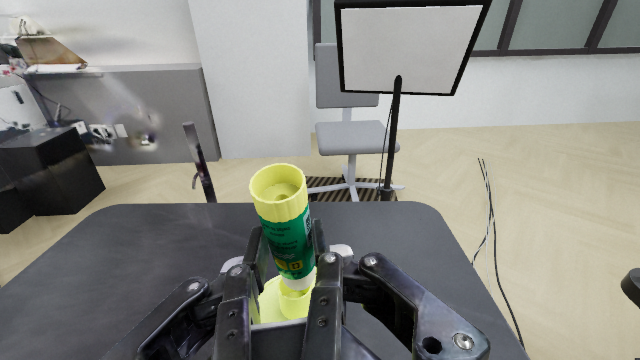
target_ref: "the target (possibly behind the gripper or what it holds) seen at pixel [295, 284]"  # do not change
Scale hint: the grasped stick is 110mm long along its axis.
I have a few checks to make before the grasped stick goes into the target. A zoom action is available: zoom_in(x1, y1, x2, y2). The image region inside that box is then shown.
zoom_in(220, 120, 450, 350)
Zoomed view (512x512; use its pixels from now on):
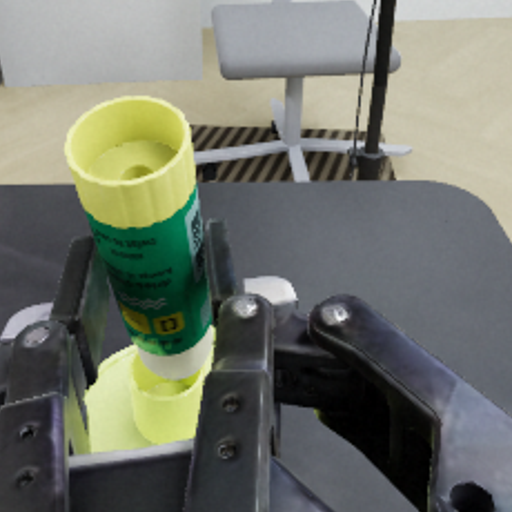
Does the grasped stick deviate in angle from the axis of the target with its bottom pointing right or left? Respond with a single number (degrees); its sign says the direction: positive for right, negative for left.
4
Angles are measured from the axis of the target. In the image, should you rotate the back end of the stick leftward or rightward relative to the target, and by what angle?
Rightward, 4°
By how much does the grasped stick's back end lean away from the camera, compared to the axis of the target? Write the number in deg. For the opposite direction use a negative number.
-14
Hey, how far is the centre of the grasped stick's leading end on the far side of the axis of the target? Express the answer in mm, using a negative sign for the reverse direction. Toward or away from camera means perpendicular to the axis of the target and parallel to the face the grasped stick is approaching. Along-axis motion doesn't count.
-8.4
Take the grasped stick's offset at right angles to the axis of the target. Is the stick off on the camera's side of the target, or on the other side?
the camera's side
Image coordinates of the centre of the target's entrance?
(167, 366)
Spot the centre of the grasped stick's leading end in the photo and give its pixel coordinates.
(176, 346)
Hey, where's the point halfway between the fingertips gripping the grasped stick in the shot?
(155, 256)
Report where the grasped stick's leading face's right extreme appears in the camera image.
(210, 341)
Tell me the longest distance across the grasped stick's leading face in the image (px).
69 px
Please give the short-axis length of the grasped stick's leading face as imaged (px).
63 px
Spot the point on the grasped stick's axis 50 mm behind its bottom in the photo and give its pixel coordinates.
(159, 272)
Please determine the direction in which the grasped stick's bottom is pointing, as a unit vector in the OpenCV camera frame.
[0.05, 0.71, 0.71]
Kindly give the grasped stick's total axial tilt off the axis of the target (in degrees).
15 degrees
